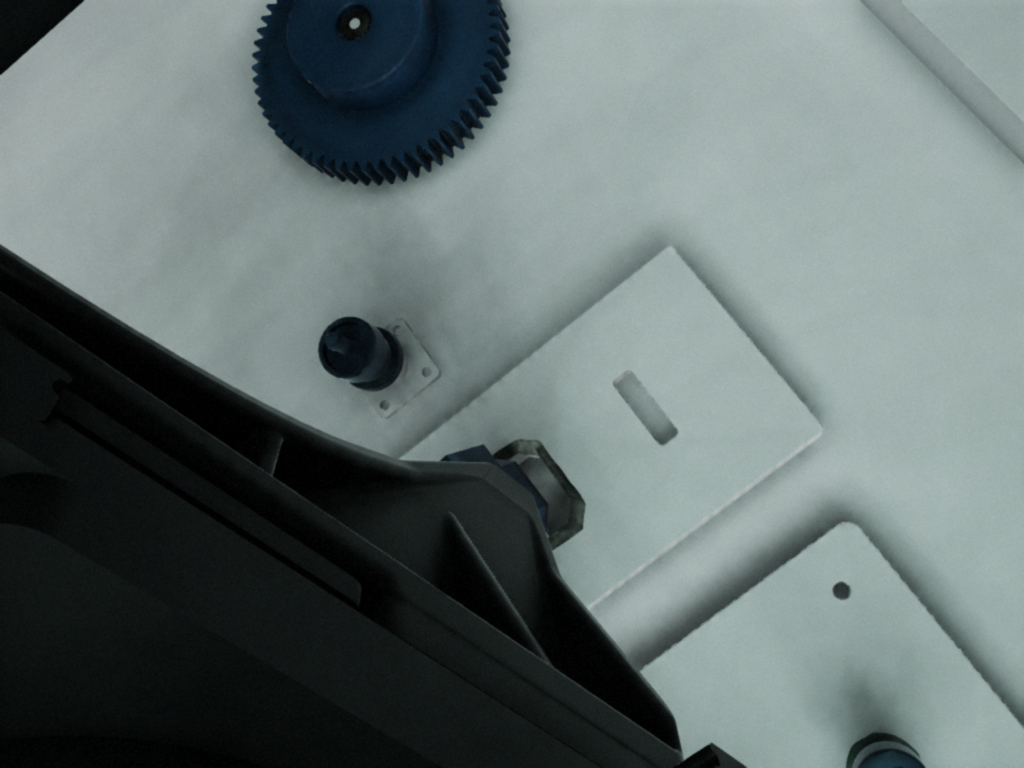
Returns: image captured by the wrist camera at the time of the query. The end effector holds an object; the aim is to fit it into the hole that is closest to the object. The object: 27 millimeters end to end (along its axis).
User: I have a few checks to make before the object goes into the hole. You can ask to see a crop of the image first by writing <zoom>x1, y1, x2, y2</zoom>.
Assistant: <zoom>420, 400, 610, 590</zoom>
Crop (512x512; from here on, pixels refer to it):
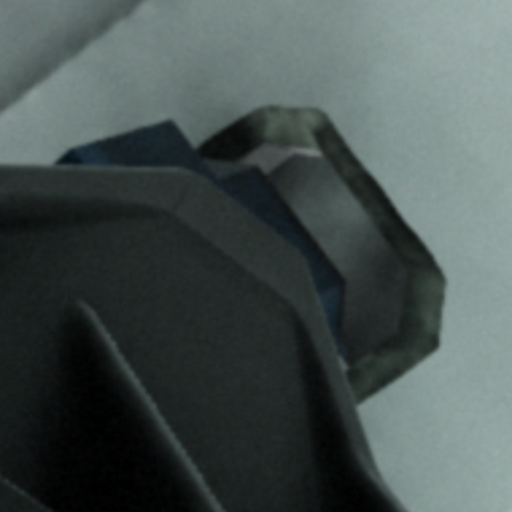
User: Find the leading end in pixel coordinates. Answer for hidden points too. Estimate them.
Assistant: [261, 257]
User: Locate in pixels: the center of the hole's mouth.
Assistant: [312, 247]
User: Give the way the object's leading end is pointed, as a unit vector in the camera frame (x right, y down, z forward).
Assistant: [0.40, -0.07, 0.91]
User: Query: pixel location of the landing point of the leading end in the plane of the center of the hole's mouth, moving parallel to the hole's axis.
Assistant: [275, 260]
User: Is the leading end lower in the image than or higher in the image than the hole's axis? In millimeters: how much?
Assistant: Lower, 1.0 mm
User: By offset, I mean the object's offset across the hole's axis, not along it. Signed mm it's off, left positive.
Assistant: 3.0 mm
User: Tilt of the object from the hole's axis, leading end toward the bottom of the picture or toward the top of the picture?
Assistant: Up
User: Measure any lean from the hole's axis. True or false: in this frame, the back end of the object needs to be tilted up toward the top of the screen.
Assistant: True
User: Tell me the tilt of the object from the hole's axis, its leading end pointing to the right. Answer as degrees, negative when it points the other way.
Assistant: +9
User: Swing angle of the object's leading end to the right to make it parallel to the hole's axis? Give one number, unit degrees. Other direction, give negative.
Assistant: -9
